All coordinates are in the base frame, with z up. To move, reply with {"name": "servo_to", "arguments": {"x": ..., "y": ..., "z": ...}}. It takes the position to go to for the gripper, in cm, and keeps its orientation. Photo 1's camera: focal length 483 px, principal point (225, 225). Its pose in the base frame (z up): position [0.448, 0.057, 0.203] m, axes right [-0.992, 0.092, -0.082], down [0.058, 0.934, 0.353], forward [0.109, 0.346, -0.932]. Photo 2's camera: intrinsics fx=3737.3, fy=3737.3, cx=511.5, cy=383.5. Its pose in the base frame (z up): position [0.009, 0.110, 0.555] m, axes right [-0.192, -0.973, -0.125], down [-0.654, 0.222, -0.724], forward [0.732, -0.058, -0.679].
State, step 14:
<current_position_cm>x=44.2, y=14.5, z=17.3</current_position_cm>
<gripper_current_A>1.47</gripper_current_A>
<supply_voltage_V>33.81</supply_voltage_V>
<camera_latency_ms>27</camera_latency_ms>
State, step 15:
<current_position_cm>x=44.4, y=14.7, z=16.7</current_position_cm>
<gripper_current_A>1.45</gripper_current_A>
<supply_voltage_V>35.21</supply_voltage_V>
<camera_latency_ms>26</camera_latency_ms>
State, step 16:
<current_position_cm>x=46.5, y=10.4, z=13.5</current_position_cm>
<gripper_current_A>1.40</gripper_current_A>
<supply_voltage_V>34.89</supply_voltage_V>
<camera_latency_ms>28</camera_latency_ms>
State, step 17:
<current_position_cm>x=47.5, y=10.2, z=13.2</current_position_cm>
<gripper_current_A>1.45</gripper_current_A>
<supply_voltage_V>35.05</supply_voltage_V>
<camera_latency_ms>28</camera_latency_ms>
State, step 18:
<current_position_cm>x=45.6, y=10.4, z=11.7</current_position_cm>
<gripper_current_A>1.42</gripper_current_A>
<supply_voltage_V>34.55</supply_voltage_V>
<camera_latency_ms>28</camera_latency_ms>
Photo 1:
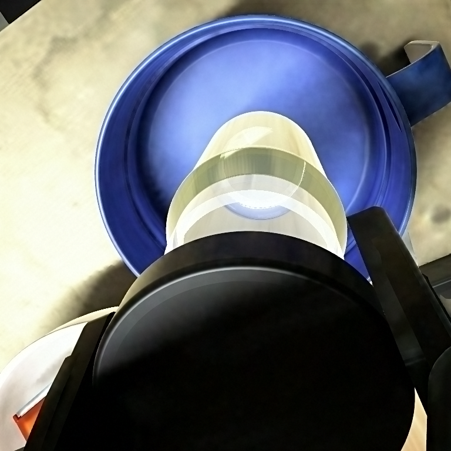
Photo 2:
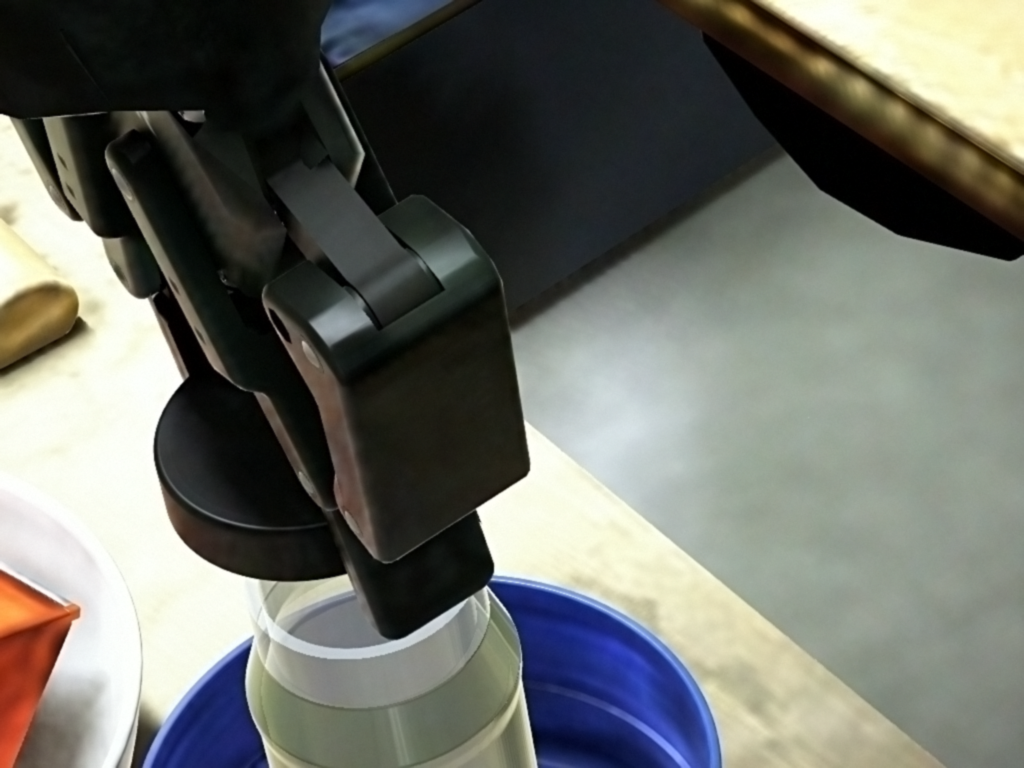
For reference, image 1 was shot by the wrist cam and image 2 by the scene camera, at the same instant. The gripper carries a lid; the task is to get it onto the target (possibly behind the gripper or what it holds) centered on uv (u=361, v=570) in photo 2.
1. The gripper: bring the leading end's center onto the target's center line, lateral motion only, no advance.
{"name": "servo_to", "arguments": {"x": 45.6, "y": 10.0, "z": 11.7}}
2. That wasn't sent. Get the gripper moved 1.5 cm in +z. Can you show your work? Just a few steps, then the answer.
Now at x=45.6, y=10.4, z=11.7
Move by x=0.0, y=0.0, z=1.5
x: 45.6 + 0.0 = 45.6
y: 10.4 + 0.0 = 10.4
z: 11.7 + 1.5 = 13.2
=> {"name": "servo_to", "arguments": {"x": 45.6, "y": 10.4, "z": 13.2}}
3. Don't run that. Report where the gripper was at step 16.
x=46.5, y=10.4, z=13.5
